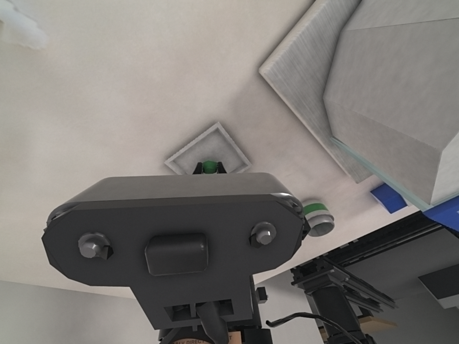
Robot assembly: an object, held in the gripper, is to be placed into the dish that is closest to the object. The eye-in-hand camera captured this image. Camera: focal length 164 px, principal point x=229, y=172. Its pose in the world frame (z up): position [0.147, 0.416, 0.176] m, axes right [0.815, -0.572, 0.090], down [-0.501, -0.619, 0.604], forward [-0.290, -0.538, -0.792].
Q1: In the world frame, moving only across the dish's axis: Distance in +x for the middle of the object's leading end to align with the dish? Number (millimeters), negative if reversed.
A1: -2.0
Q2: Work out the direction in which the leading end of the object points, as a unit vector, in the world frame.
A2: [0.05, 0.06, -1.00]
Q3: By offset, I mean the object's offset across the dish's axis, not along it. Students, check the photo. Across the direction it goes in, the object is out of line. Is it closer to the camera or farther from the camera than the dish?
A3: Closer
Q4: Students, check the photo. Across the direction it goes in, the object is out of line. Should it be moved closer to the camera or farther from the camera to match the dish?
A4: Farther
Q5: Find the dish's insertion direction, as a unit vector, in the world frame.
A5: [0.00, 0.00, -1.00]
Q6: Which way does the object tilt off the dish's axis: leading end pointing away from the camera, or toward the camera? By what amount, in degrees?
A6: Unclear from this view: probably between 25° toward and 3° away. A closer look or another angle would help.
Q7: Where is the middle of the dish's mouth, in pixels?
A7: x=209, y=164
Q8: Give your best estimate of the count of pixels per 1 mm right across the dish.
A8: 0.8
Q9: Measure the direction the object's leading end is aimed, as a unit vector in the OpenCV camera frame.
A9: [-0.09, -0.67, 0.74]
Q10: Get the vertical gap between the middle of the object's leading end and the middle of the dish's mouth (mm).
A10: 4.6 mm
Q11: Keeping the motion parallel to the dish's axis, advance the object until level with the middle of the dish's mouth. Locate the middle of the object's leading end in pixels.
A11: x=209, y=162
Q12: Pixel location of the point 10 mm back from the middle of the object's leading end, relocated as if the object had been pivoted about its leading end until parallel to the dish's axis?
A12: x=209, y=169
